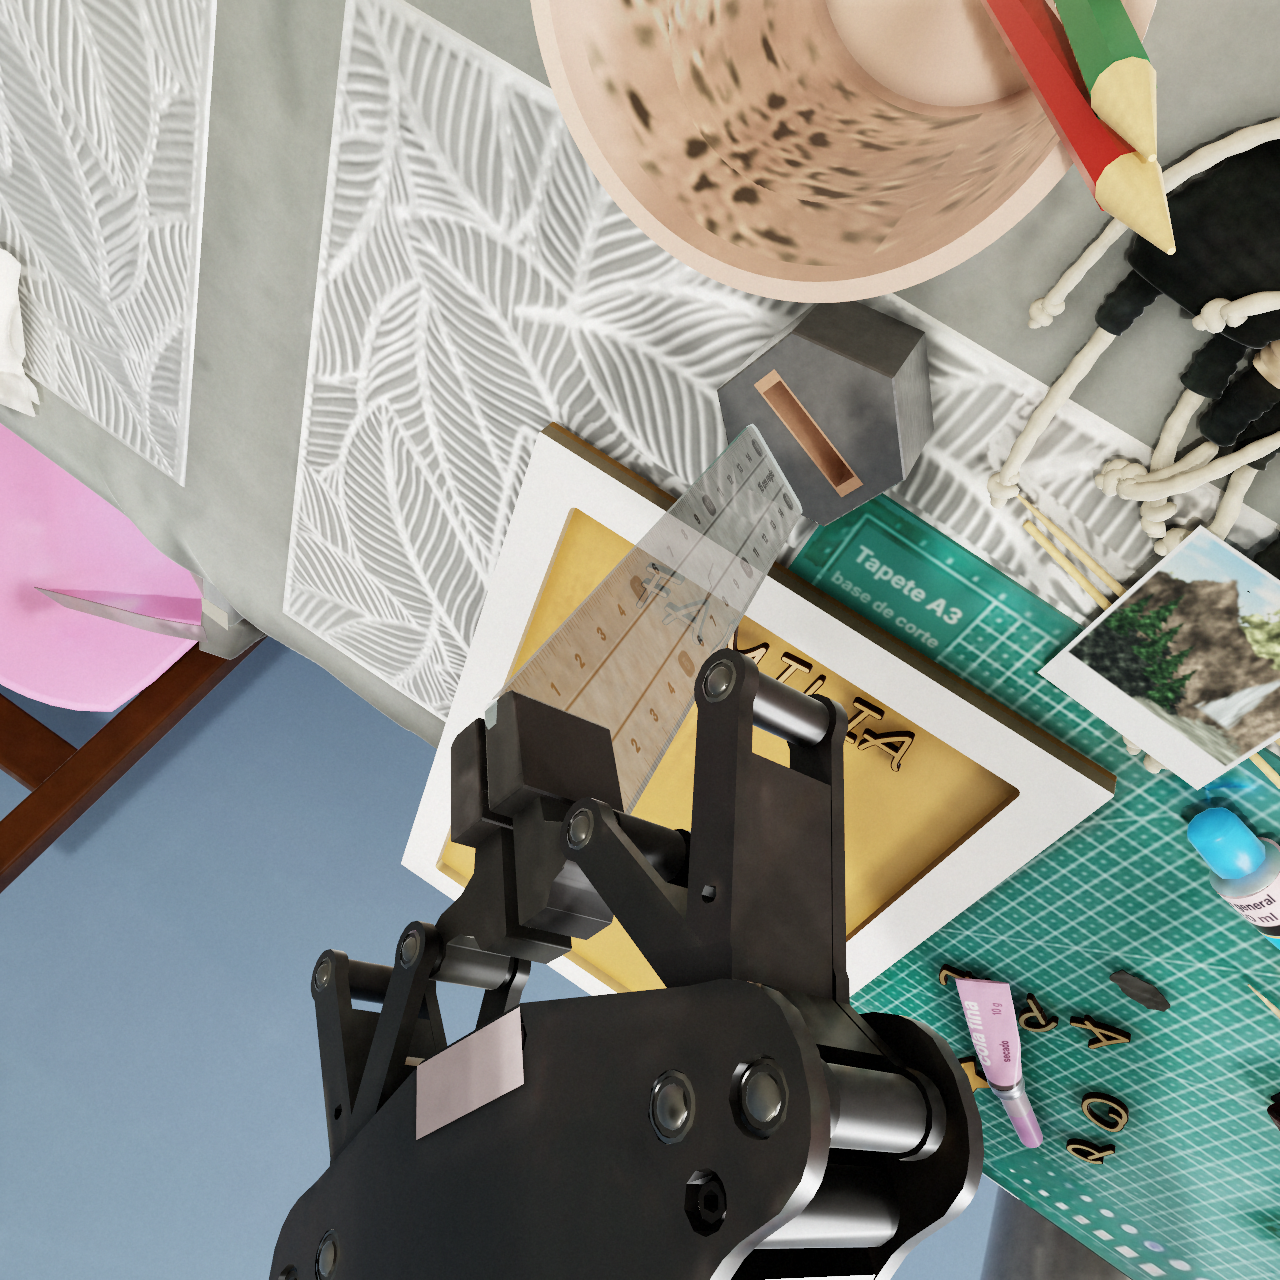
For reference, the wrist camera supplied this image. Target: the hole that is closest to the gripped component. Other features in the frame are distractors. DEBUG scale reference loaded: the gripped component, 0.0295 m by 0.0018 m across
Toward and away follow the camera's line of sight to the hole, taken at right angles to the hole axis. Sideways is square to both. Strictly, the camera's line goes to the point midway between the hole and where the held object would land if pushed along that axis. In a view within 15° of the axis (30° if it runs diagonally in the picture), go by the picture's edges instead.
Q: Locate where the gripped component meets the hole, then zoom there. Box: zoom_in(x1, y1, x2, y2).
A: zoom_in(550, 220, 1000, 670)
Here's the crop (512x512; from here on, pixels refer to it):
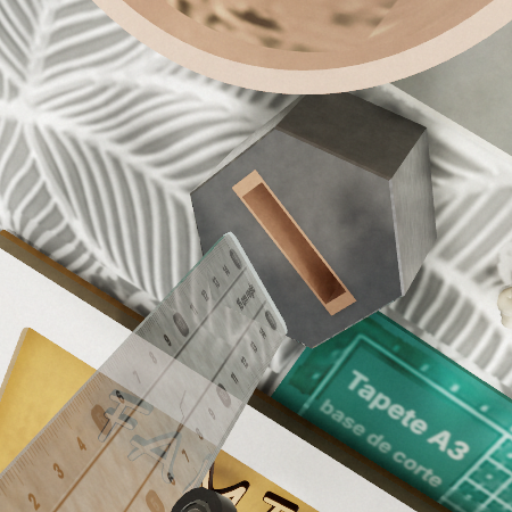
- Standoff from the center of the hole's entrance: 4.7 mm
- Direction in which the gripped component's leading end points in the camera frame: [0.32, -0.43, 0.84]
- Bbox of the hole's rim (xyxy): [241, 182, 346, 304]
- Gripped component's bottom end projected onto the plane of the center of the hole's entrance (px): (263, 273)
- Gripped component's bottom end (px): (257, 281)
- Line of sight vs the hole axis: 31 deg
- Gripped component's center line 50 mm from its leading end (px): (209, 347)

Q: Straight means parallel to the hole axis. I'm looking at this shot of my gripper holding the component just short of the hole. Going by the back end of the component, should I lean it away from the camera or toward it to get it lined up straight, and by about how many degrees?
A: Away from the camera, 13°

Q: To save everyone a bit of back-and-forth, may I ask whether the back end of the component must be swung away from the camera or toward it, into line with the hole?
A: Away

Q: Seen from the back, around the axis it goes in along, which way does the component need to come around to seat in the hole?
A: Counterclockwise

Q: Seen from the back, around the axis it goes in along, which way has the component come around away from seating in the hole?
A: Clockwise

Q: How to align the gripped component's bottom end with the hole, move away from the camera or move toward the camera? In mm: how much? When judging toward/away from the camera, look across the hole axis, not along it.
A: Toward, 11.9 mm

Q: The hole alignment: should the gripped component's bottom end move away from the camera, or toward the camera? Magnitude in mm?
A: Toward, 11.9 mm

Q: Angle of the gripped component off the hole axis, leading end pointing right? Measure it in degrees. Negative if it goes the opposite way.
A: -1
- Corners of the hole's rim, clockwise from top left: (241, 196), (261, 182), (346, 291), (325, 304)
